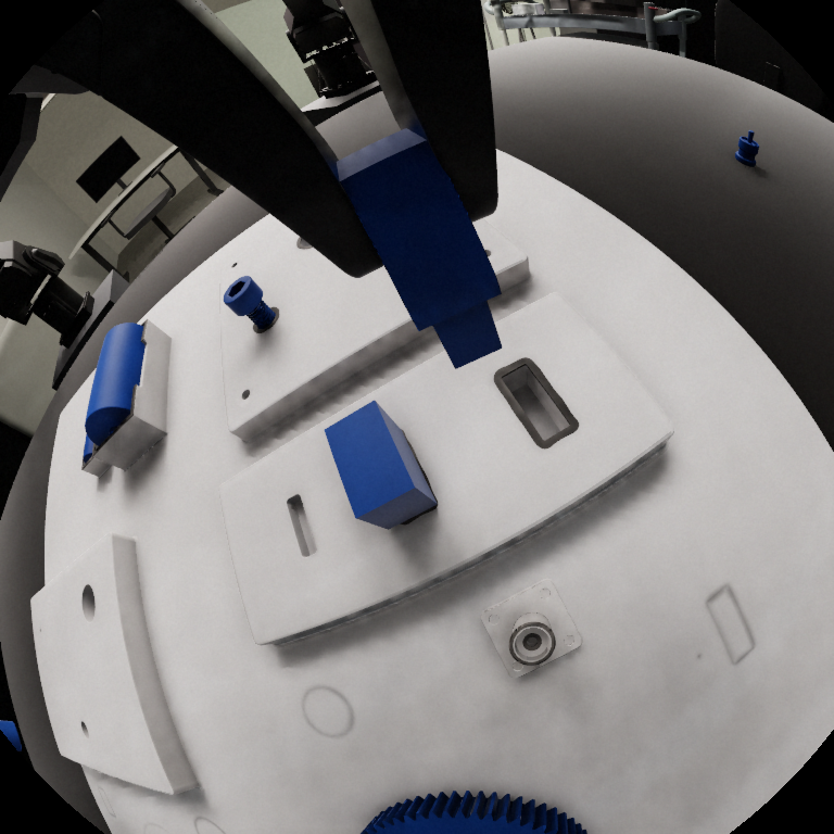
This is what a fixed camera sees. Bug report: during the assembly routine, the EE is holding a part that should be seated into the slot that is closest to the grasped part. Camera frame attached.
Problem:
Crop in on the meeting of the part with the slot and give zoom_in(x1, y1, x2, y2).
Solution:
zoom_in(270, 150, 710, 590)
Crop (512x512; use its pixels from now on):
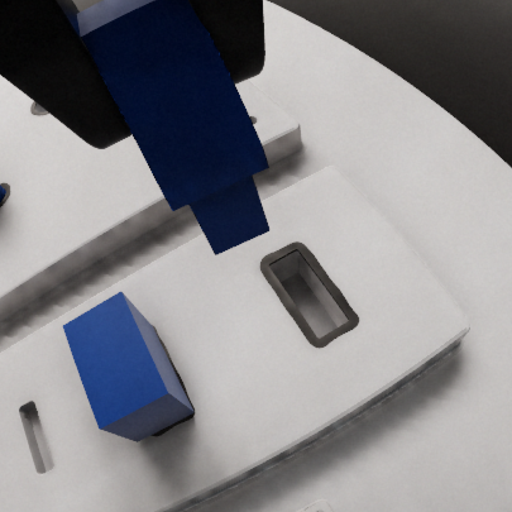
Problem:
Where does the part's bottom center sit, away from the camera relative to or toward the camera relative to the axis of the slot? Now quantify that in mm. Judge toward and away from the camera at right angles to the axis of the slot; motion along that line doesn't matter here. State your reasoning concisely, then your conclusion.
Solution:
Bottom at [217, 193], slot at [307, 291]
Gap along the axis ≈ 35.9 mm
Pushed straight in, it lands at [253, 310]
Its miss has a component of 11.2 px toward the camera
Scale that way ≈ 4.56 px/mm
Offset = 11.2 / 4.56 = 2.5 mm
So: toward, 2.5 mm
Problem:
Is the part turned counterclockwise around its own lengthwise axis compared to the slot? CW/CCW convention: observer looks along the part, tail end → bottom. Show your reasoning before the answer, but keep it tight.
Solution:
Across its bottom, its midline runs from [193, 204] to [241, 182]
Matched to the slot, that would run from [194, 207] to [240, 180]
So it's rolled about 8° clockwise
So: no
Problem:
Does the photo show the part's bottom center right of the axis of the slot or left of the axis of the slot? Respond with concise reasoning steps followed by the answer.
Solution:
Bottom at [217, 193], slot at [307, 291]
Gap along the axis ≈ 35.9 mm
Pushed straight in, it lands at [253, 310]
Its miss has a component of 56.2 px left
Scale that way ≈ 4.99 px/mm
Offset = 56.2 / 4.99 = 11.3 mm
So: left
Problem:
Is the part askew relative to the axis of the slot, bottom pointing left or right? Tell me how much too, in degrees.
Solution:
right, 5 degrees
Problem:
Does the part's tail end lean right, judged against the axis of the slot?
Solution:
no
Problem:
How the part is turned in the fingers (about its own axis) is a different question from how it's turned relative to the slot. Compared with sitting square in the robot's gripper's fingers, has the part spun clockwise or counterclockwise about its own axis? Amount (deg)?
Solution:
counterclockwise, 1 degree
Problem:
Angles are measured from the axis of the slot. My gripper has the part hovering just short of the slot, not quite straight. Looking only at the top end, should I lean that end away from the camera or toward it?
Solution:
Toward the camera.
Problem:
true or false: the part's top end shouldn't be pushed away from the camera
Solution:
true
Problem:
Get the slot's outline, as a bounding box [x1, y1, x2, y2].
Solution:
[267, 247, 350, 339]
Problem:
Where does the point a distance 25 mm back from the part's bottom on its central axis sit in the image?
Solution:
[130, 13]
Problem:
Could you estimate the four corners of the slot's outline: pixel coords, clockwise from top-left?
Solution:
[267, 264], [297, 247], [350, 320], [318, 339]
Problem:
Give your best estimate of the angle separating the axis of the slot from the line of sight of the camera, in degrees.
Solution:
27 degrees
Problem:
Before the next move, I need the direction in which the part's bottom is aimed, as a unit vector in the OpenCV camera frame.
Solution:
[0.38, 0.48, 0.79]
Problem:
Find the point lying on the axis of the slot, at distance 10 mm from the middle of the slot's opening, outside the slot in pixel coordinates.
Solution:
[307, 266]
